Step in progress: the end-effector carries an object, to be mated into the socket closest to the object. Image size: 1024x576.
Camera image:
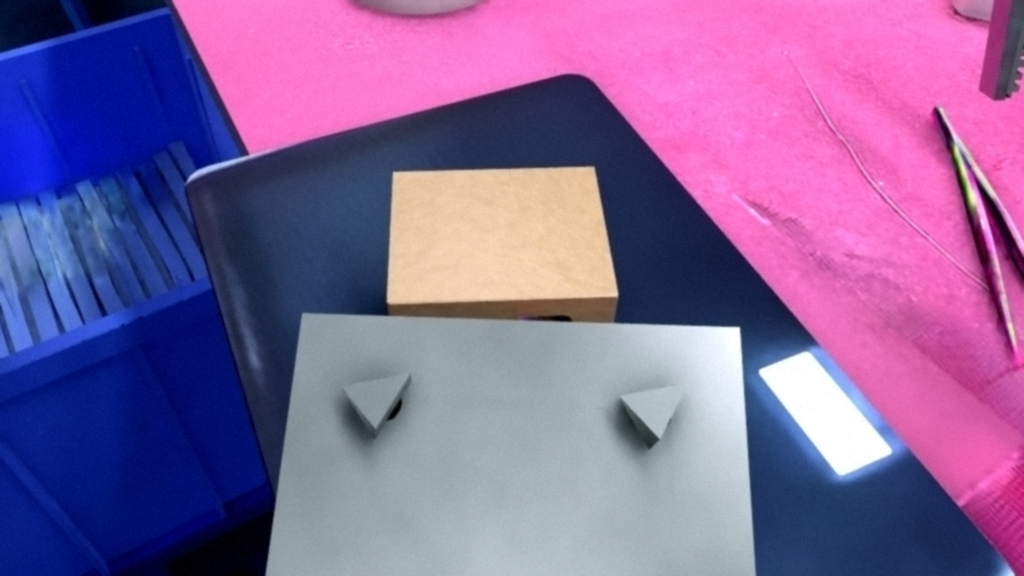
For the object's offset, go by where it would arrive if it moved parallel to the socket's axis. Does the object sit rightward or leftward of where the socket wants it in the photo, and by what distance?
Leftward, 4.8 mm
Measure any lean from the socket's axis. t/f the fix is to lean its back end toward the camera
false
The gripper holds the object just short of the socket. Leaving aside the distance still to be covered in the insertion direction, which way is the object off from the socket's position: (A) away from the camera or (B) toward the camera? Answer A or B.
B
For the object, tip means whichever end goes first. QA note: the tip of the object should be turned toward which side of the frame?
Left
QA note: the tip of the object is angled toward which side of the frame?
Right
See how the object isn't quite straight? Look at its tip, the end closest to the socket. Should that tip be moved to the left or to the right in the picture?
Left
